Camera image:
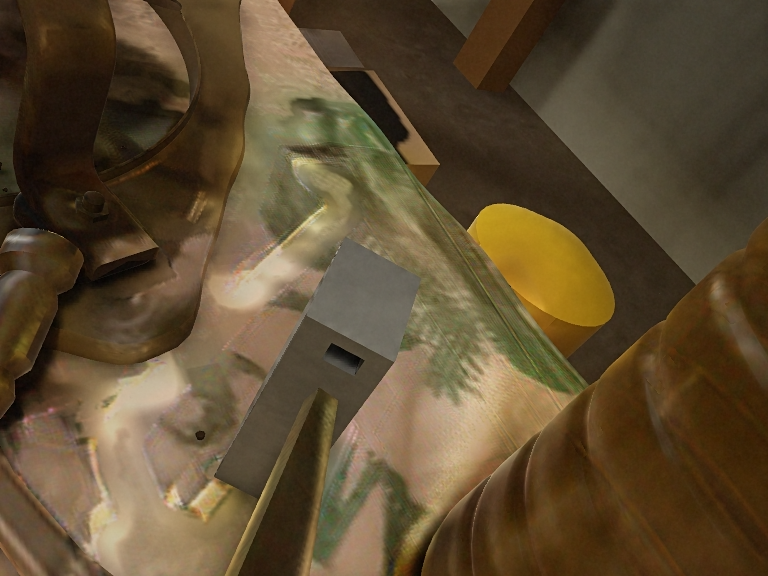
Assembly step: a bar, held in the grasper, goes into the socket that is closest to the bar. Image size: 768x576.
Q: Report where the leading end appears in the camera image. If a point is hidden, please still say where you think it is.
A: (321, 399)
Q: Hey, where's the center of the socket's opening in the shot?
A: (342, 359)
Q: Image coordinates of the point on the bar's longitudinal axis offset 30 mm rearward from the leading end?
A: (286, 519)
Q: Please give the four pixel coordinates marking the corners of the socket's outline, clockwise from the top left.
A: (331, 342), (365, 360), (354, 376), (321, 358)
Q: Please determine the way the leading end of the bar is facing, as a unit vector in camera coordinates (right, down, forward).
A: [0.11, -0.49, 0.87]
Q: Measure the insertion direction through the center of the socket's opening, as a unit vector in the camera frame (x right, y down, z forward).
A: [0.22, -0.58, 0.79]
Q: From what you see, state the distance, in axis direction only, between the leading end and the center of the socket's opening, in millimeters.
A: 15.2 mm
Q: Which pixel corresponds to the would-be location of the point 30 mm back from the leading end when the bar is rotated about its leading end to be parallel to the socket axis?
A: (267, 531)
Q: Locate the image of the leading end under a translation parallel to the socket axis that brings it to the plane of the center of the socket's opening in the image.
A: (342, 349)
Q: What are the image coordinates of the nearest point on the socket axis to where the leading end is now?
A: (322, 410)
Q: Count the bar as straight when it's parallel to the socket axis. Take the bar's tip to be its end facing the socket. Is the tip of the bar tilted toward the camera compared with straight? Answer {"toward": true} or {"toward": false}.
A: {"toward": false}
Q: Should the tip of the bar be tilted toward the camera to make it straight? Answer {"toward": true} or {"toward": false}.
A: {"toward": true}
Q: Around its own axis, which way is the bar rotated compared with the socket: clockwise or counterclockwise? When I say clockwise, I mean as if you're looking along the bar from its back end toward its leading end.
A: clockwise
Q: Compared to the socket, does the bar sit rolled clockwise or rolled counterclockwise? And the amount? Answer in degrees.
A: clockwise, 15°
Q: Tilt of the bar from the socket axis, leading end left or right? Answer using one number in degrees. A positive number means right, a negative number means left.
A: -4
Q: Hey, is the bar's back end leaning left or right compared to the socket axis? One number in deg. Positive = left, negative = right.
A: -4
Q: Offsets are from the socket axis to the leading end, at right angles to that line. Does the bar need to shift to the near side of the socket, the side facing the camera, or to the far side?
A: far
